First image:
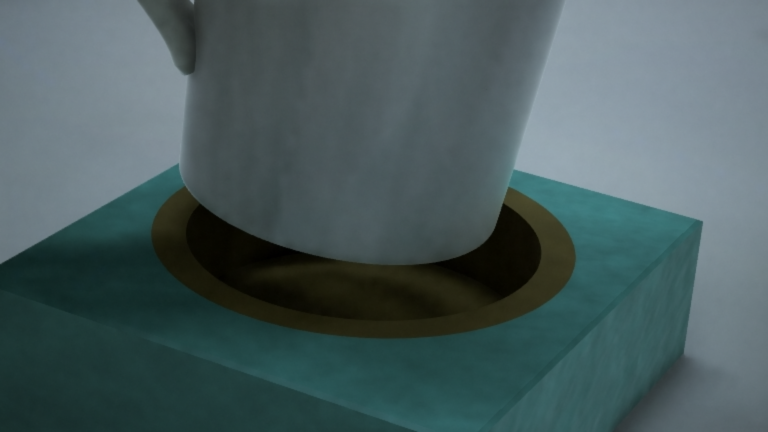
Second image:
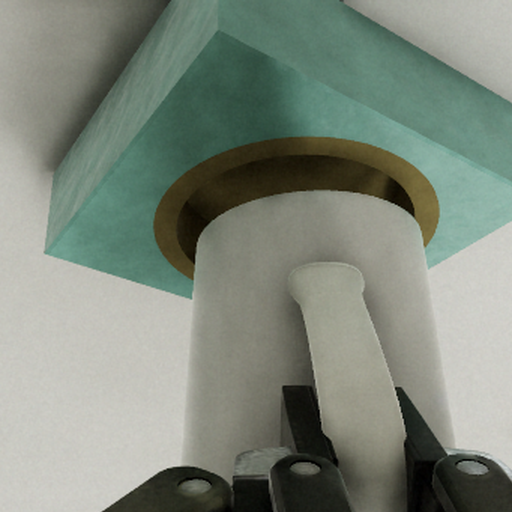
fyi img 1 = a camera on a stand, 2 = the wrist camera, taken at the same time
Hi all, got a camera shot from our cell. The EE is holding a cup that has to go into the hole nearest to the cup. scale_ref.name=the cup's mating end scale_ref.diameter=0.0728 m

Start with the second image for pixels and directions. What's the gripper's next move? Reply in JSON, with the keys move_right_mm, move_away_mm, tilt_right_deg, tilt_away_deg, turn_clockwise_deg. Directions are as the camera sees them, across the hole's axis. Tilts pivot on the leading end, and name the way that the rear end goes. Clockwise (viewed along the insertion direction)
{"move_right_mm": -4.0, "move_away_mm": 5.7, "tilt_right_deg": 0, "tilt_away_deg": -7, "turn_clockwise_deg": 0}
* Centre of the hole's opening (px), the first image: (364, 236)
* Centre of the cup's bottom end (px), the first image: (337, 192)
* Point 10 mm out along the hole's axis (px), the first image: (367, 195)
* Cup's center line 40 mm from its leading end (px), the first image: (373, 21)
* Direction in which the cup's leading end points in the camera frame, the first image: [-0.19, 0.90, 0.40]
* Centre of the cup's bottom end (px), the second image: (306, 245)
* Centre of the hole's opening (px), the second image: (293, 232)
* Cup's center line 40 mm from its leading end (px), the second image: (311, 366)
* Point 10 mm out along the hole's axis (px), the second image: (294, 258)
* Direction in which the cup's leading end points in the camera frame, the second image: [0.00, -0.96, 0.29]
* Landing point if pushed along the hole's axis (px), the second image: (305, 221)
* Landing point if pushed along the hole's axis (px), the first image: (335, 229)

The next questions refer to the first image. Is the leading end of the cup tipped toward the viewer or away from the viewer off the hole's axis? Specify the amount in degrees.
Toward, 1°

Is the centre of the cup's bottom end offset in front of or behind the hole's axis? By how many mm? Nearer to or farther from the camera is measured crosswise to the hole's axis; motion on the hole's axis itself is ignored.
Behind, 2.8 mm

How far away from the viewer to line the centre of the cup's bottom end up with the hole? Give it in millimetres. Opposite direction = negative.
-2.8

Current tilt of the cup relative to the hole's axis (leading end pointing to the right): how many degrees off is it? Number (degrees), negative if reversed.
-7

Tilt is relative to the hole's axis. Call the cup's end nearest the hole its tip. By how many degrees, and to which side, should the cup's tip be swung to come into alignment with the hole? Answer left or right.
7 degrees, right
